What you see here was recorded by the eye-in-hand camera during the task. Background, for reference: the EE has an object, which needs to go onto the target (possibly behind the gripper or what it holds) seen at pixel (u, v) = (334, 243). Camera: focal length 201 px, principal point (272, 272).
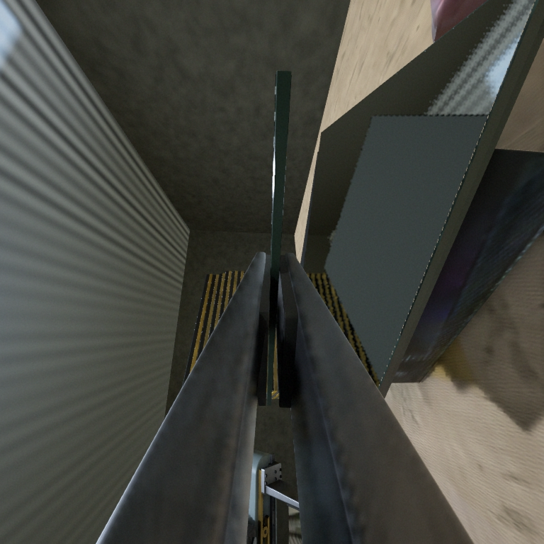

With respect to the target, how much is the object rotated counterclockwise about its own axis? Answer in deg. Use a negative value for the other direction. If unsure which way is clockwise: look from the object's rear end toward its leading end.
-13

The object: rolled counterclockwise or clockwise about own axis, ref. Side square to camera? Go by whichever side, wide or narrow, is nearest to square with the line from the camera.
Clockwise

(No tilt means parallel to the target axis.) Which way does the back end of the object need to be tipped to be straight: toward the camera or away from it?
The back end needs to be tipped toward the camera.

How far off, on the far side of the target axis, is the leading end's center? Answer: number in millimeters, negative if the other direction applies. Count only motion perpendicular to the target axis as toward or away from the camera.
+10

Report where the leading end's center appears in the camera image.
(275, 241)

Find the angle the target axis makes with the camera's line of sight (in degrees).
69

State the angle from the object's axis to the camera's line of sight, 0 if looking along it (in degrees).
89

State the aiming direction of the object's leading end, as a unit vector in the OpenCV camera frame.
[1.00, 0.03, 0.01]

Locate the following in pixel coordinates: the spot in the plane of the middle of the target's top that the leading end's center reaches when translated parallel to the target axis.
(329, 243)

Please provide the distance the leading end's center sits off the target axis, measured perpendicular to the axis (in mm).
10
